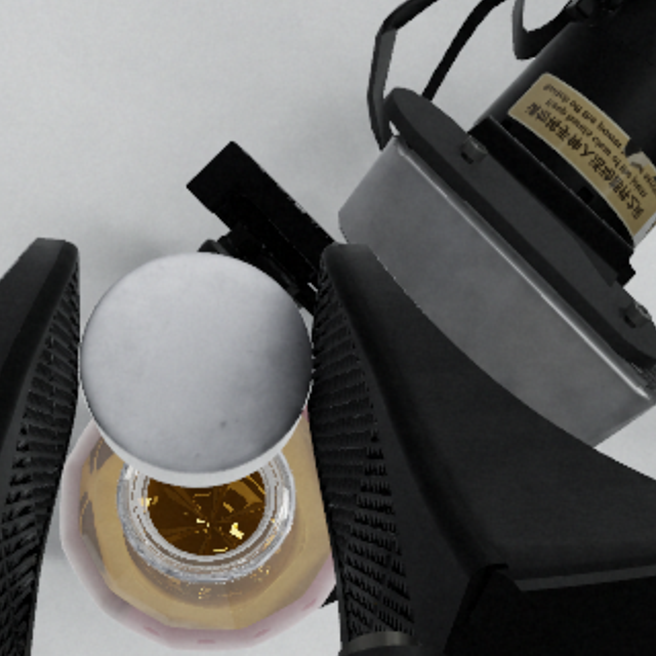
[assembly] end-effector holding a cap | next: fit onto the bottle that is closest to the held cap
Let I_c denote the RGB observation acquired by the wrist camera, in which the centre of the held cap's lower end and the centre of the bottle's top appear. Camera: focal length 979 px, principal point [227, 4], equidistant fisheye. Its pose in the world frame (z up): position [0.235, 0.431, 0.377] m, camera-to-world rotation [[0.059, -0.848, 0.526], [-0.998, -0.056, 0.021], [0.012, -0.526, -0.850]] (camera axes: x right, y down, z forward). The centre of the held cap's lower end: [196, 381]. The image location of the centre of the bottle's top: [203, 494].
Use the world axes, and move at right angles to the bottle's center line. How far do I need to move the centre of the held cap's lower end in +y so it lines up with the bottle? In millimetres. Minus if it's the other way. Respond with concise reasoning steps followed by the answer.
Move right ≈ 0.8 mm, along [0.06, -1.00, 0.00]
Move down in the image ≈ 14.8 mm, along [-1.00, -0.06, 0.00]
y: 0.8 × -1.0 + 14.8 × -0.06 = -1.7 mm
Final answer: -1.7

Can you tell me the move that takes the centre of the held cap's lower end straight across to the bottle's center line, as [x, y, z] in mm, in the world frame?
[-14.7, -1.7, 0.0]

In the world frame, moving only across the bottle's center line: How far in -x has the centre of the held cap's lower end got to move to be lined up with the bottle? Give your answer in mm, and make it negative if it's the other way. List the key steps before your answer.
Move right ≈ 0.8 mm, along [0.06, -1.00, 0.00]
Move down in the image ≈ 14.8 mm, along [-1.00, -0.06, 0.00]
x: 0.8 × 0.06 + 14.8 × -1.0 = -14.8 mm
Final answer: +14.8

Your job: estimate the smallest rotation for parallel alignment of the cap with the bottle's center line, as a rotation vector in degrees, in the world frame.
[0, -5, 0]

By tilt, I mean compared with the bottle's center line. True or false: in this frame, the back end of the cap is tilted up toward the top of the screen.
True

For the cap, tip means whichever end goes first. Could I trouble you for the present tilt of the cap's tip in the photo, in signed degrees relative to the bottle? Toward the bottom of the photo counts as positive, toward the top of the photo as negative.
+5°

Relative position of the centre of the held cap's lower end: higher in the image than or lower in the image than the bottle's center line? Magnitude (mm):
higher, 14.8 mm

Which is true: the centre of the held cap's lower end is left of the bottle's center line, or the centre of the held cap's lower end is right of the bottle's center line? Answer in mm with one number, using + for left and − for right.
+0.8

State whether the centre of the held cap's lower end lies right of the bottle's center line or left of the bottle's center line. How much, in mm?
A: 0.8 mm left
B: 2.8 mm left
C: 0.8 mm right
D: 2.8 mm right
A

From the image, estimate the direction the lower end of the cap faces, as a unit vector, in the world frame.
[-0.09, 0.01, -1.00]

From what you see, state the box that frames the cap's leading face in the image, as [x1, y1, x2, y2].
[87, 281, 305, 487]

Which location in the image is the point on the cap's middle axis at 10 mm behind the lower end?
[195, 362]

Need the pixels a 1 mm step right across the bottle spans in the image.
6.5

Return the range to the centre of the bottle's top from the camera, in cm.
15.7 cm

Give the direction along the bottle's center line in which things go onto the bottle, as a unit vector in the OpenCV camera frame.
[-0.01, 0.53, 0.85]

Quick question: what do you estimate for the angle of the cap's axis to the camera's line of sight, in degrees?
15°

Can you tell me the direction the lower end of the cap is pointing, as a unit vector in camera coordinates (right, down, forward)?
[-0.02, 0.60, 0.80]

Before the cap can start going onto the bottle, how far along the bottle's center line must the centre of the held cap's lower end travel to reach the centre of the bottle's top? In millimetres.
Can't tell exactly when looking along the axis: roughly 14 to 30 mm. A look from the side would help.

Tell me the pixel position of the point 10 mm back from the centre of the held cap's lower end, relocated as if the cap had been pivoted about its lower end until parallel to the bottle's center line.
[195, 368]

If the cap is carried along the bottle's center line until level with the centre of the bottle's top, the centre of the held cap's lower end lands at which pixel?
[198, 403]

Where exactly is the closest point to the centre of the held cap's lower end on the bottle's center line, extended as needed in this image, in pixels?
[201, 486]
